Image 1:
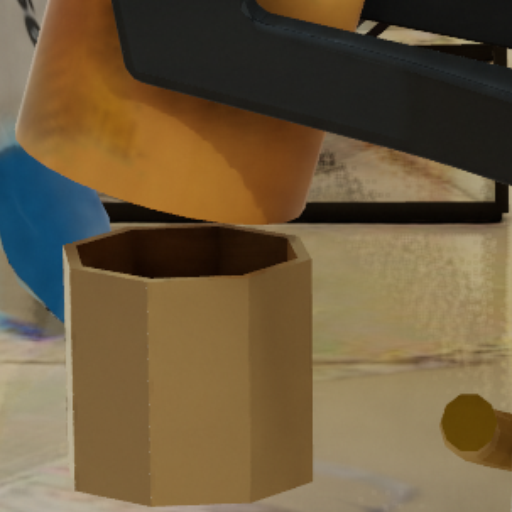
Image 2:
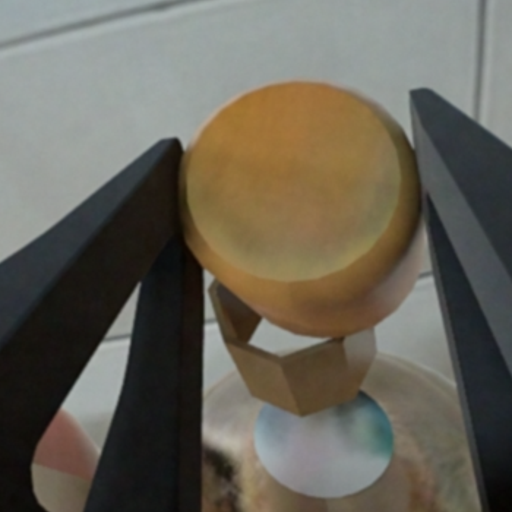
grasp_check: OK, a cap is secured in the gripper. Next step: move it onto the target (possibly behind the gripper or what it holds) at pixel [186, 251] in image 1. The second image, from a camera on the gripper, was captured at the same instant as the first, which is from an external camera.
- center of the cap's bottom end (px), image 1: (159, 168)
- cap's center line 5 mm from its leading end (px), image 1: (171, 126)
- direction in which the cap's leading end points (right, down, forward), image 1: [-0.26, 0.90, 0.34]
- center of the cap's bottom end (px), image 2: (324, 240)
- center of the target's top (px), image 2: (286, 289)
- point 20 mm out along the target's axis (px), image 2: (267, 223)
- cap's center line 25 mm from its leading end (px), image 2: (306, 185)
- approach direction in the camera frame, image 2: [0.09, 0.65, 0.75]
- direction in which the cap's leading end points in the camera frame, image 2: [0.08, 0.41, 0.91]
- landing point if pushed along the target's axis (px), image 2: (329, 264)
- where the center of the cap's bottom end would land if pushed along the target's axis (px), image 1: (161, 235)
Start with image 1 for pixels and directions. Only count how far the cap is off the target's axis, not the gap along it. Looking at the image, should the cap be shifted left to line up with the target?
No
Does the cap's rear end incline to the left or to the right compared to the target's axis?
right
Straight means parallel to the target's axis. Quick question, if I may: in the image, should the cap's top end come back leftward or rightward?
It should come back 16.1° leftward.
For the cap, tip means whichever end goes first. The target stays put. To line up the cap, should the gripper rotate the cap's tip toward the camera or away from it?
Rotate the tip 3.8° toward the camera.
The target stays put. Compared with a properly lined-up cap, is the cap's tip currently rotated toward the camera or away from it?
The tip is rotated 3.8° away from the camera.
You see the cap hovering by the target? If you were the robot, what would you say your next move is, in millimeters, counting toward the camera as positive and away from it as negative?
+8.3 mm
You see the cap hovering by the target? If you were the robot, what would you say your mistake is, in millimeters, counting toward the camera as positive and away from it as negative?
-8.3 mm
